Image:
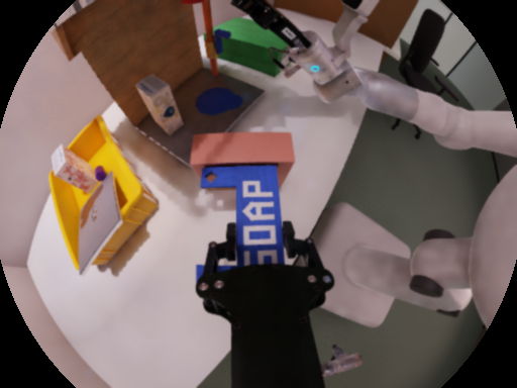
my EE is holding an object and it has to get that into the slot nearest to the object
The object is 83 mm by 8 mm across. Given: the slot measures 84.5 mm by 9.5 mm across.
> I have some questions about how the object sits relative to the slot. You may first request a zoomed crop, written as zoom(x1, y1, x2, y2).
zoom(150, 110, 330, 290)
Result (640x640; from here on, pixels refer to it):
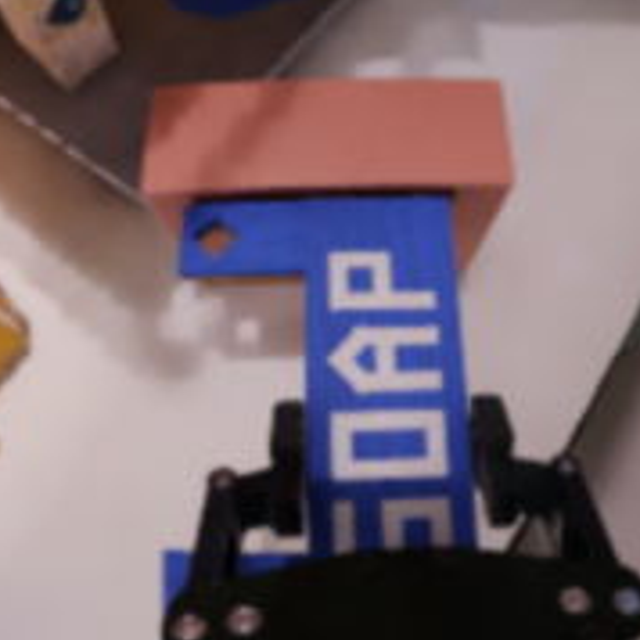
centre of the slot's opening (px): (324, 197)
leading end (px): (315, 205)
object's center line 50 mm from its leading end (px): (315, 357)
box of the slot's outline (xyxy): [190, 188, 458, 206]
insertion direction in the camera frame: [-0.05, -0.96, 0.28]
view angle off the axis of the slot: 65 degrees
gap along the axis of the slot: 3.0 mm
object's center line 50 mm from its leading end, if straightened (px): (318, 363)
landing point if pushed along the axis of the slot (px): (315, 196)
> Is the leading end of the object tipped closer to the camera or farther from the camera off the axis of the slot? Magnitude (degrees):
farther, 7 degrees
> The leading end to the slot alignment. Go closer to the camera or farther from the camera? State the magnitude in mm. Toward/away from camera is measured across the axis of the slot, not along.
Hard to tell from this view: somewhere between 4.0 mm closer and 8.0 mm farther. A closer look or another angle would help.
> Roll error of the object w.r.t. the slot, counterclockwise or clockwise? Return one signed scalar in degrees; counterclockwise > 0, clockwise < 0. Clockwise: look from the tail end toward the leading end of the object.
+1
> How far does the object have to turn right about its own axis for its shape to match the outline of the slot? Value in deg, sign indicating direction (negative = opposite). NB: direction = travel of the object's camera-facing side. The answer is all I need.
+1
